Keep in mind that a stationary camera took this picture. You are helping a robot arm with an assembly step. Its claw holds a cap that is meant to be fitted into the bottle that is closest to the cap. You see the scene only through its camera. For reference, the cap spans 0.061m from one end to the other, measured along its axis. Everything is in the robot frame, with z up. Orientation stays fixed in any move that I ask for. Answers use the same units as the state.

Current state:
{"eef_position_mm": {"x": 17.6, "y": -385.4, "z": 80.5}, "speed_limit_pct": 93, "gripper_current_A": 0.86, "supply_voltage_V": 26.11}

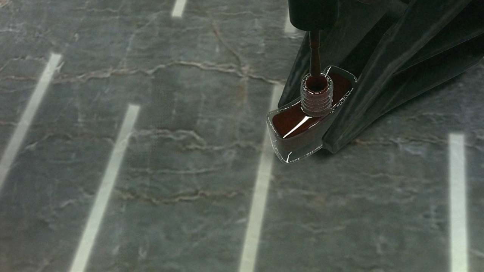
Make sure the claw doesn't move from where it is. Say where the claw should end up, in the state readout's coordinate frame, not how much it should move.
{"x": 17.6, "y": -385.4, "z": 80.5}
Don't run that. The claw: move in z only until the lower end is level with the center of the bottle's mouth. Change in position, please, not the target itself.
{"x": 0.0, "y": 0.0, "z": -2.2}
